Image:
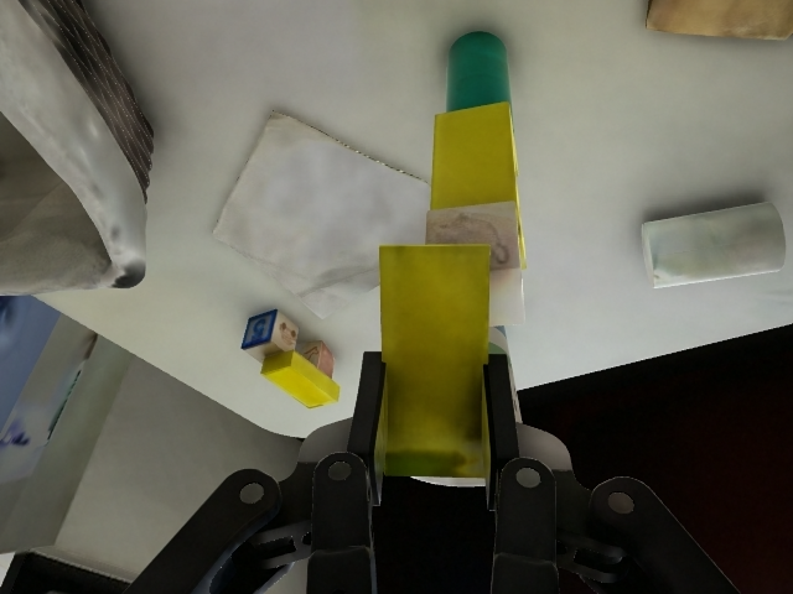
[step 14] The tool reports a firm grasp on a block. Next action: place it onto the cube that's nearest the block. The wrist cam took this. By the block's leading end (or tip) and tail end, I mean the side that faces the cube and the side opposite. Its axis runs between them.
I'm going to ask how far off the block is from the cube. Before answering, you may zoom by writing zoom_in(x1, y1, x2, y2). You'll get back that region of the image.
zoom_in(300, 210, 600, 510)
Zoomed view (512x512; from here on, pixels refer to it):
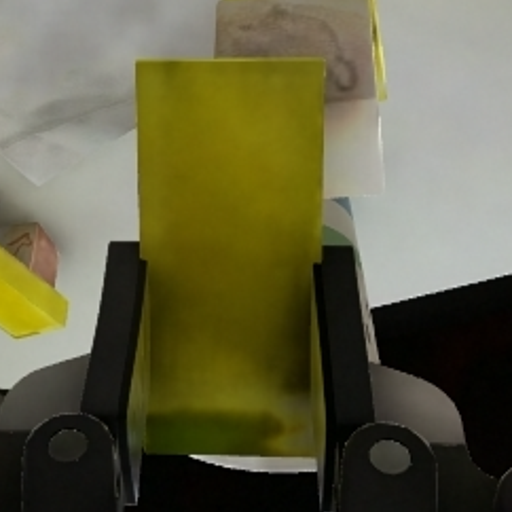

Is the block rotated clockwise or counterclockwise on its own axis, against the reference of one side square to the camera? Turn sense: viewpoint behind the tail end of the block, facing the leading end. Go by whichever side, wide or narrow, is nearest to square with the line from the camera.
Counterclockwise

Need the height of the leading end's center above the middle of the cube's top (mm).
12.7 mm

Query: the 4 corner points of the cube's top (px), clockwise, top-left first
(207, 113), (378, 96), (388, 196), (235, 207)

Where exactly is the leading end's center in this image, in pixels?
(231, 205)

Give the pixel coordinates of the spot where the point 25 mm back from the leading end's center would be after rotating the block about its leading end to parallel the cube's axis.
(227, 336)

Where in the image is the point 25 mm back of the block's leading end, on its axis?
(229, 313)

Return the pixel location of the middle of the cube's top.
(301, 156)

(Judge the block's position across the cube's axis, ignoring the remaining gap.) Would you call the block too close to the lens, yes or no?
Yes

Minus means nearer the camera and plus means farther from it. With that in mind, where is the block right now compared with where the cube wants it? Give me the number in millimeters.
-2.3 mm

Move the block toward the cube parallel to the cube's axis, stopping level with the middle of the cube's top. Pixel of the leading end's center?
(233, 147)

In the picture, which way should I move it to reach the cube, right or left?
right

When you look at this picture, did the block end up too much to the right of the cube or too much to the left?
left

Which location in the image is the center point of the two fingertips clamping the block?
(231, 279)

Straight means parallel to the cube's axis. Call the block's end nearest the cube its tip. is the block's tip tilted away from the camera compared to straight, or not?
yes

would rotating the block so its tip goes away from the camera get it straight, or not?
no

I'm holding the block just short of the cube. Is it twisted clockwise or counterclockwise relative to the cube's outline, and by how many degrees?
Clockwise, 9 degrees.

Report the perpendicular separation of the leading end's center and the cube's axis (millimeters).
12.4 mm
